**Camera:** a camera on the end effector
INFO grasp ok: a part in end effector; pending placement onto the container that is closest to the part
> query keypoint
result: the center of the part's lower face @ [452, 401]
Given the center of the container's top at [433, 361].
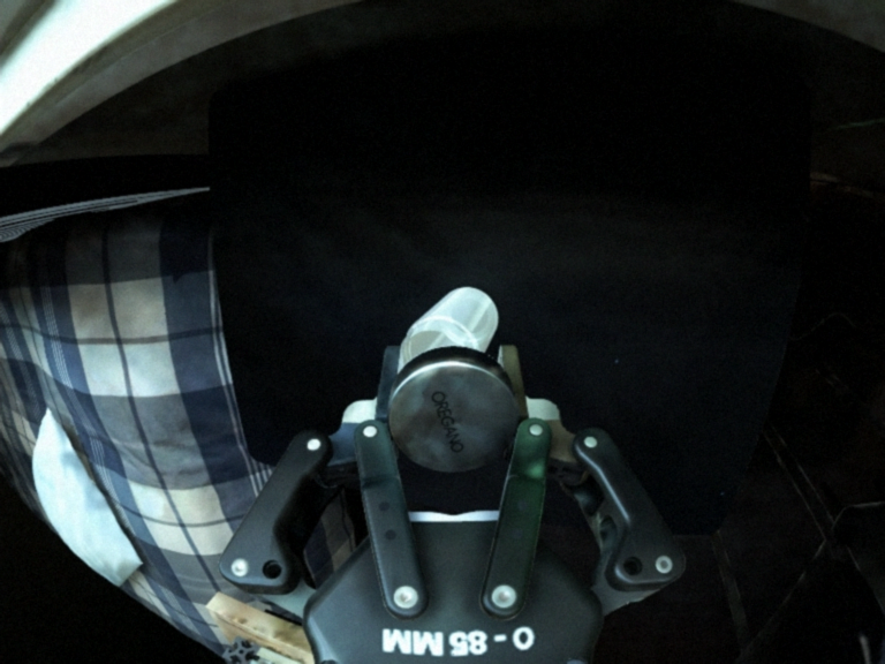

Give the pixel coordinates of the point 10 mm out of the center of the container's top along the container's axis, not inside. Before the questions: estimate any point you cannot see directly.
[427, 369]

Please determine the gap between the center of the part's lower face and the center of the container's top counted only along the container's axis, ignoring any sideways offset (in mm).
63.1 mm

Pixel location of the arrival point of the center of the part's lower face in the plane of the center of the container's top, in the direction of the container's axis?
[483, 341]

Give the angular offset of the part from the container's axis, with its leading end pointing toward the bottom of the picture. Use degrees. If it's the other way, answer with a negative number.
-2.4

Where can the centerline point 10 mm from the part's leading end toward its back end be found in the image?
[453, 416]

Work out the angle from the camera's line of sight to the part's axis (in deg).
30.9°

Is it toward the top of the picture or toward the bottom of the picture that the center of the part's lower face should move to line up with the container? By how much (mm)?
Down, 13.5 mm

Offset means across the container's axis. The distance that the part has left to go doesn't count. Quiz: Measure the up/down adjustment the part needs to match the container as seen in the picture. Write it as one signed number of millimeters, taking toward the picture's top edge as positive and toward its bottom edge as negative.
-13.5 mm

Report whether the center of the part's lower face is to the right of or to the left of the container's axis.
Right

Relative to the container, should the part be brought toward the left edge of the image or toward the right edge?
It should be brought toward the left edge.

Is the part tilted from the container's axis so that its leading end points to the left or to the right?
Left
